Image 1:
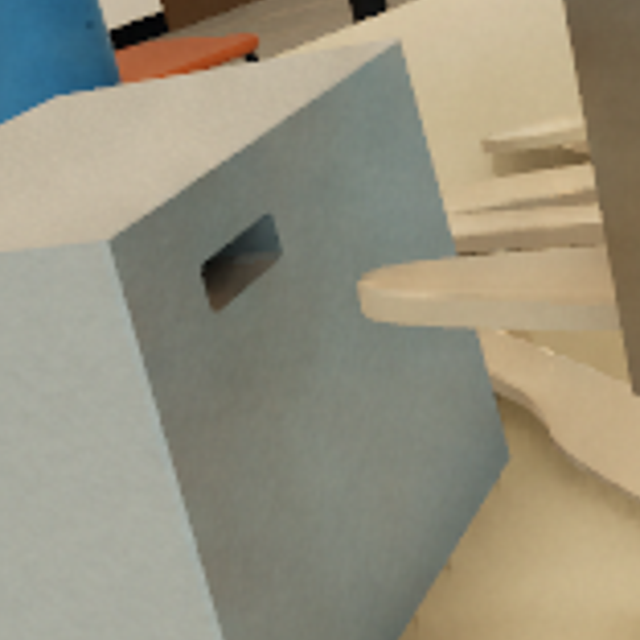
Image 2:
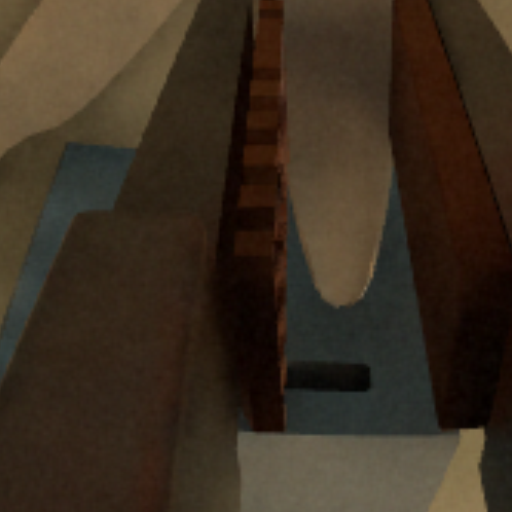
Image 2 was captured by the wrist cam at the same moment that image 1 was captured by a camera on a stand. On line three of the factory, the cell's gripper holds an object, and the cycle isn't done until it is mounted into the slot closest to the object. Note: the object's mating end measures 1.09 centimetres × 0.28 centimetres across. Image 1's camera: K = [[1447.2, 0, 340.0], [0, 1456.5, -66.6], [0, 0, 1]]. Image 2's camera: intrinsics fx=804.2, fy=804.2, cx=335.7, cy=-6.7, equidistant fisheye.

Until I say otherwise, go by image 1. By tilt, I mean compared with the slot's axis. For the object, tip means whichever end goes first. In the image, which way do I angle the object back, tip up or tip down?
Tip down
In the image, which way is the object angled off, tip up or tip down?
Tip up
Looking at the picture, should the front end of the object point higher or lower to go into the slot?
lower
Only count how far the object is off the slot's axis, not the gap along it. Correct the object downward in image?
No
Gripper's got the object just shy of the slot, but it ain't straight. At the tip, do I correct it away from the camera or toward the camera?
Away
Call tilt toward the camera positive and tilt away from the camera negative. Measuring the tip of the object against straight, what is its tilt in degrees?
+8°
